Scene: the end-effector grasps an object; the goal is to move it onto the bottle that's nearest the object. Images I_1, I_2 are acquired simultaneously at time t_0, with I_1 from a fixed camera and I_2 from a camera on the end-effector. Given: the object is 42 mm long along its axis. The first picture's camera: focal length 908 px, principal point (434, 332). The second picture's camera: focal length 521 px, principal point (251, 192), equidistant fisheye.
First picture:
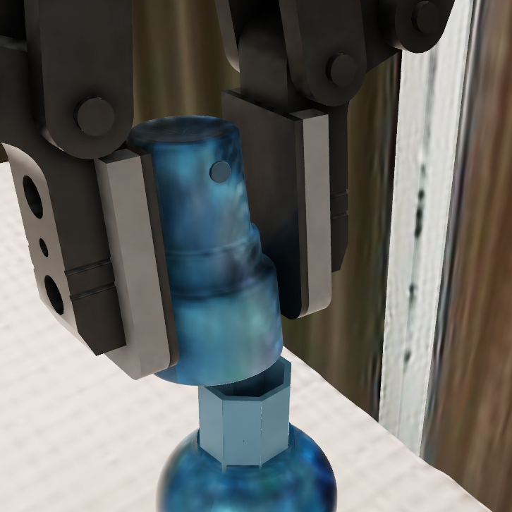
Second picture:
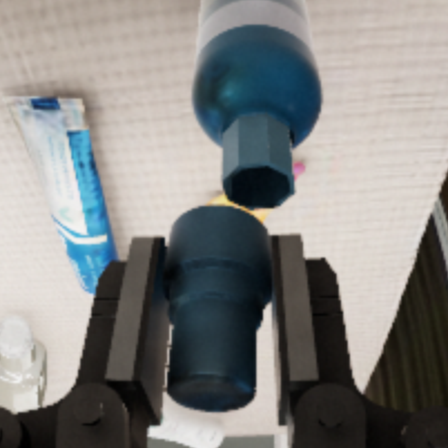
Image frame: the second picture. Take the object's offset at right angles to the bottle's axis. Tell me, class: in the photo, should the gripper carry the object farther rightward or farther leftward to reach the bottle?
It should carry it farther rightward.
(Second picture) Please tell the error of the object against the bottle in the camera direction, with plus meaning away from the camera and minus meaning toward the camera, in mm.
+5.3 mm
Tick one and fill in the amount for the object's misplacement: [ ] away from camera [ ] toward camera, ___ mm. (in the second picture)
Away from camera, 5.3 mm
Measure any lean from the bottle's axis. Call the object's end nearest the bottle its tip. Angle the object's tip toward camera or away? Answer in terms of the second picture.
toward
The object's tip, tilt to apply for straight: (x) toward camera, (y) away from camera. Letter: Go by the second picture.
x
